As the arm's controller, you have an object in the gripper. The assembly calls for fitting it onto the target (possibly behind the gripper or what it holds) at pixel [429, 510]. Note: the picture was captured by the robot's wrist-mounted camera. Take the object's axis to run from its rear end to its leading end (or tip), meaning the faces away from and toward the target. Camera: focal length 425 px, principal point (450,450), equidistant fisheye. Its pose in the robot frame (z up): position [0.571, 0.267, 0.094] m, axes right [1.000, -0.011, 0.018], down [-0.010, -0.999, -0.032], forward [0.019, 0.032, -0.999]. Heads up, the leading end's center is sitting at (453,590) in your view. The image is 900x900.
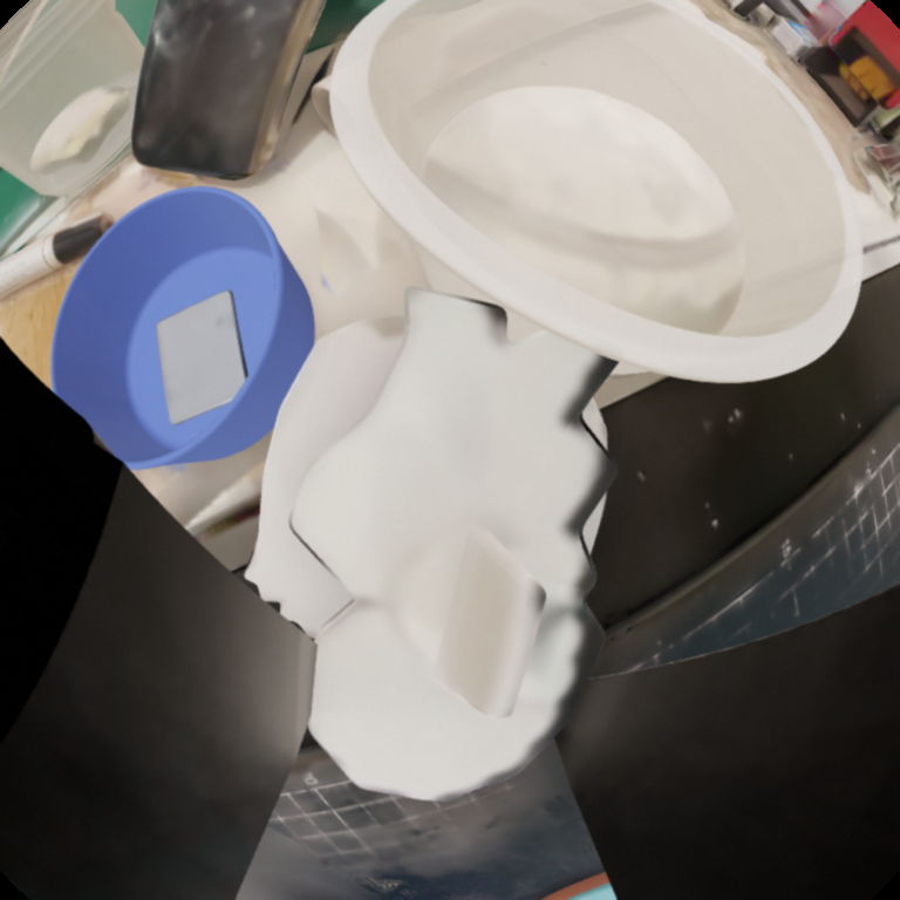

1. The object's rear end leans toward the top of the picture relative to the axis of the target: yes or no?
no

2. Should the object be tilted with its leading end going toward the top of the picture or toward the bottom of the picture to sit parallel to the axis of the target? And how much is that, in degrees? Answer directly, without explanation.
down, 5°

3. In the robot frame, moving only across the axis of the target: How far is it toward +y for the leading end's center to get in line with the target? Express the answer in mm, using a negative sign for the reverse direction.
8.6

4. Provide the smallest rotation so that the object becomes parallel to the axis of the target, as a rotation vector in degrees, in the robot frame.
[-5, -1, 0]

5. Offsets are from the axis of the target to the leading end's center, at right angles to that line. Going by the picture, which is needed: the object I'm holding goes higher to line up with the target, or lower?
higher

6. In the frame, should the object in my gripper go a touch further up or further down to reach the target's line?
up

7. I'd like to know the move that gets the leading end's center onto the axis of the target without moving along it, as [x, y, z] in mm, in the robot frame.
[-4.4, 8.6, 0.0]

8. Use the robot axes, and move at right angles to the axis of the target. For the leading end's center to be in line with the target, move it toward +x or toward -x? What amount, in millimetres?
-x, 4.4 mm

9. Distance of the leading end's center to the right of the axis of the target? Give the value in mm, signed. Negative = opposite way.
4.5

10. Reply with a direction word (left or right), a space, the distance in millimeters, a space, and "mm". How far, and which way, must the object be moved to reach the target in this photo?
left 4.5 mm

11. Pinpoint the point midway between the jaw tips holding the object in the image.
(437,693)

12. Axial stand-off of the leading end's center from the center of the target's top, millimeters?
Unclear when looking along the axis: about 27 to 38 mm. A look from the side would settle it.

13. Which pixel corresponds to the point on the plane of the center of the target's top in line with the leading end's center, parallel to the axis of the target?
(449,549)

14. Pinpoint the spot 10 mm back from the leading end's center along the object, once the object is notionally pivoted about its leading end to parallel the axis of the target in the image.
(455,613)
